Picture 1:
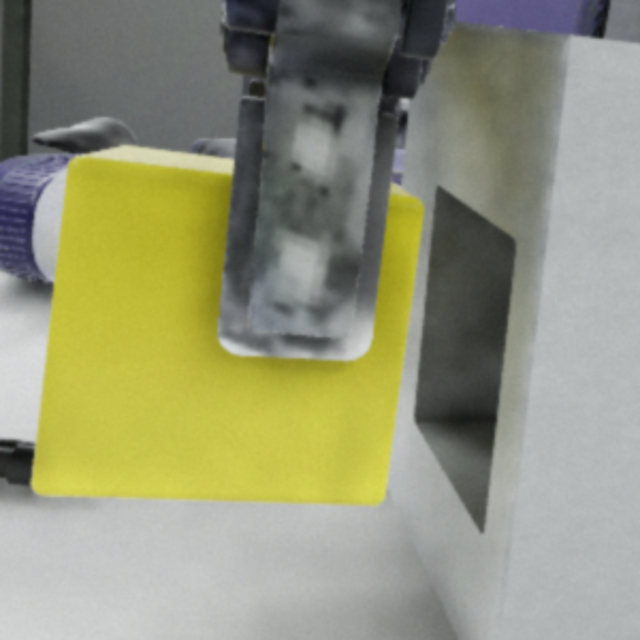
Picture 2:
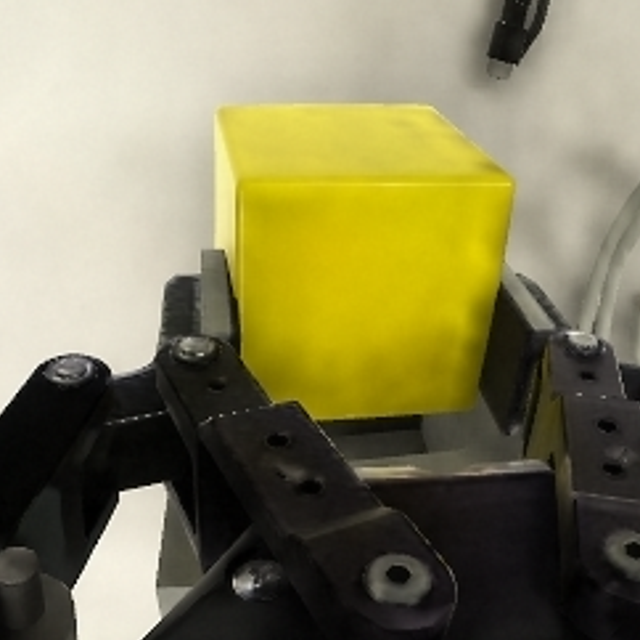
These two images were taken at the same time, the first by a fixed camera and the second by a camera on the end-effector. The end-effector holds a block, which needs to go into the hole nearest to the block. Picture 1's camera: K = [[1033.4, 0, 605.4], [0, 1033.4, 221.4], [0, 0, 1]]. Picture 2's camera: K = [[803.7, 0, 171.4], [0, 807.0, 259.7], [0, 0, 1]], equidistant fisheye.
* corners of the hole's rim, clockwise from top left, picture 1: (436, 183), (517, 240), (483, 538), (413, 420)
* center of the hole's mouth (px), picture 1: (457, 343)
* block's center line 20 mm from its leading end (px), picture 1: (271, 314)
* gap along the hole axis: 13 mm
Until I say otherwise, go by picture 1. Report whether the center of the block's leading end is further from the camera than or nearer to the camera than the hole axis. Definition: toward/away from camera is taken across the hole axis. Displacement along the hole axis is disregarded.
nearer
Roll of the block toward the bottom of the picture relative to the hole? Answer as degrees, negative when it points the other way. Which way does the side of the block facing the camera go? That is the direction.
-6
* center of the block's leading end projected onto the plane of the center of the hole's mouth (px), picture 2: (337, 404)
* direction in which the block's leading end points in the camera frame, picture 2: [0.02, 0.90, 0.44]
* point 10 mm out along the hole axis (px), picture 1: (403, 343)
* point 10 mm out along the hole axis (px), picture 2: (334, 358)
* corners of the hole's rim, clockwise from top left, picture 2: (227, 351), (423, 334), (468, 448), (223, 471)
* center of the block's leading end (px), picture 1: (389, 324)
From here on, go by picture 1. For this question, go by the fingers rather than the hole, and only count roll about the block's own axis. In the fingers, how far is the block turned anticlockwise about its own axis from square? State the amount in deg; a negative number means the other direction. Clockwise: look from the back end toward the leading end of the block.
+3
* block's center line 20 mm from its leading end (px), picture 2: (342, 273)
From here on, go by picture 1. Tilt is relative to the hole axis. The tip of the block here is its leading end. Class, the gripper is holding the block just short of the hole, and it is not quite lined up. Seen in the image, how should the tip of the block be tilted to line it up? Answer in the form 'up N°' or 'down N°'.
up 5°
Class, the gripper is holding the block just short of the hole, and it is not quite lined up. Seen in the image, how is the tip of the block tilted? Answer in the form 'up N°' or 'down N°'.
down 5°
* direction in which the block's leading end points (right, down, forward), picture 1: [0.94, 0.12, 0.32]
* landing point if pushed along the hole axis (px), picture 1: (459, 325)
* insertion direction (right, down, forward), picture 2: [0.13, 0.92, 0.38]
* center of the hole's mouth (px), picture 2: (335, 395)
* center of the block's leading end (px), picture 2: (335, 355)
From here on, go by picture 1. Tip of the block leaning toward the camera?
Yes
